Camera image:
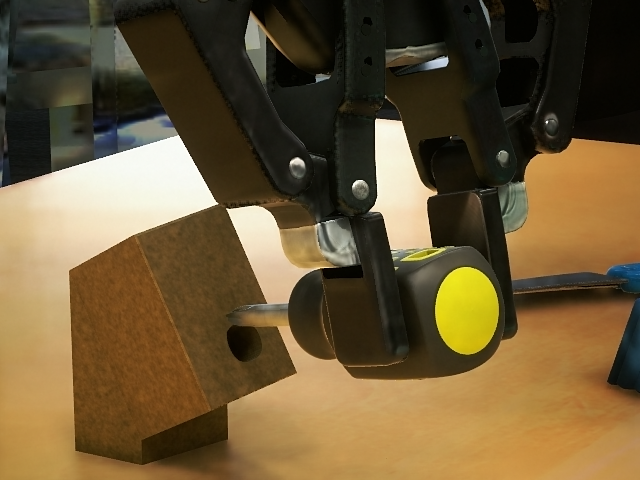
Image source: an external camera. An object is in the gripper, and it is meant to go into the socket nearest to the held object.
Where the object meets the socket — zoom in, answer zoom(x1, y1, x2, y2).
zoom(140, 230, 320, 410)
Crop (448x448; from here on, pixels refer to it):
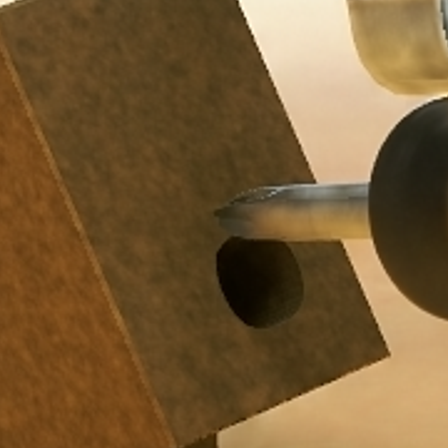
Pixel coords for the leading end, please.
(223, 215)
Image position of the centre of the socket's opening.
(259, 277)
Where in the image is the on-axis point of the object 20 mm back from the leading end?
(333, 212)
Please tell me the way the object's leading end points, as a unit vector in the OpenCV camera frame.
[-0.63, 0.04, 0.78]
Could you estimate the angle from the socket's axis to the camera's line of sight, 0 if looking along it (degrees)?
37
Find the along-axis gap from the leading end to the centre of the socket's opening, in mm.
10.4
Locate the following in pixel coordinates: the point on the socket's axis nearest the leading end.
(310, 254)
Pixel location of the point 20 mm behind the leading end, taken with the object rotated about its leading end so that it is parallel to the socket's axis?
(324, 167)
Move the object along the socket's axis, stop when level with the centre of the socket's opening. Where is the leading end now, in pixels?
(173, 239)
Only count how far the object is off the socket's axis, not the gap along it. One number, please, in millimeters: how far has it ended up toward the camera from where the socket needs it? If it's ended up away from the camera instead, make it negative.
+8.8 mm
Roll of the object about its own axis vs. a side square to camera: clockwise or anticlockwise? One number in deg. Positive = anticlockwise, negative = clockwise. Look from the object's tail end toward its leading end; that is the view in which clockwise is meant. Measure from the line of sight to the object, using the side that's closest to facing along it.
28
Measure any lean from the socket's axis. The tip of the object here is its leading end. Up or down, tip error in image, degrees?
Up 14°
